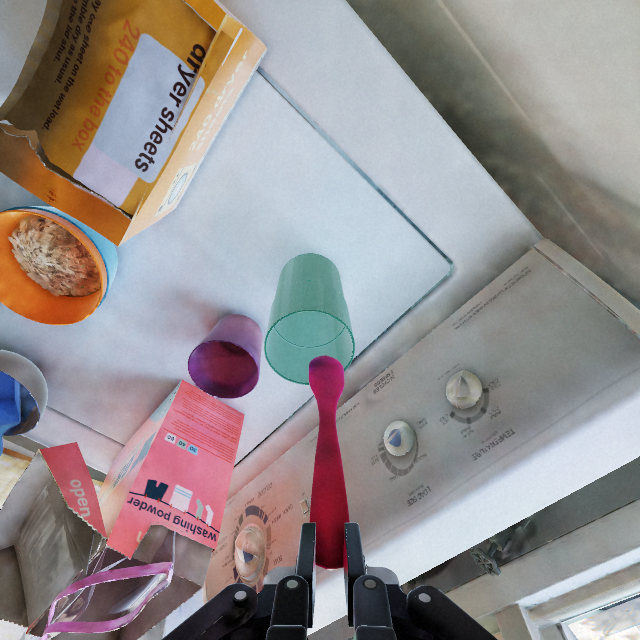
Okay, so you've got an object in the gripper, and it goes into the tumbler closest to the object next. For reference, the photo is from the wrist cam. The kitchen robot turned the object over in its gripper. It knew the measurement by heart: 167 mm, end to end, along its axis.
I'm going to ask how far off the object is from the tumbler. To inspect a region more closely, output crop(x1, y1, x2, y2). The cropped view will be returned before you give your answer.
crop(240, 260, 420, 440)
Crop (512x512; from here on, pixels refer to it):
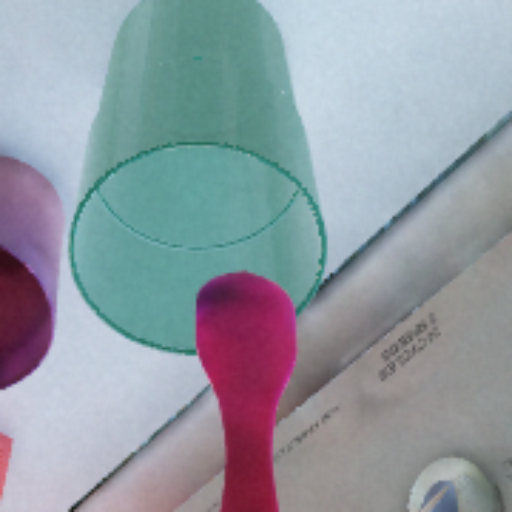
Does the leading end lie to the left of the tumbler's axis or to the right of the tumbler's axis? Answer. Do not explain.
right
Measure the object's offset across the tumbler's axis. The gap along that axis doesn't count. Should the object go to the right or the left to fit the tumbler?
It should go to the left.
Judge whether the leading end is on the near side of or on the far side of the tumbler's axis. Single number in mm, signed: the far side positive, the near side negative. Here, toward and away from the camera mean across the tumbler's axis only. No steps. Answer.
-0.2
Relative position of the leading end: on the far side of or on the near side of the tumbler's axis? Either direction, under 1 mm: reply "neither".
neither
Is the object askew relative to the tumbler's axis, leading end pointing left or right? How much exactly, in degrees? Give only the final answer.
1° right
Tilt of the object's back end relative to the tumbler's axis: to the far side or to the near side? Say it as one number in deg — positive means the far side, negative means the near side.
-2
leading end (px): x=244, y=274
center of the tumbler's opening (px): x=197, y=255
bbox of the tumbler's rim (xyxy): [74, 148, 321, 349]
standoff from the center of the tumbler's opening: 10.8 mm
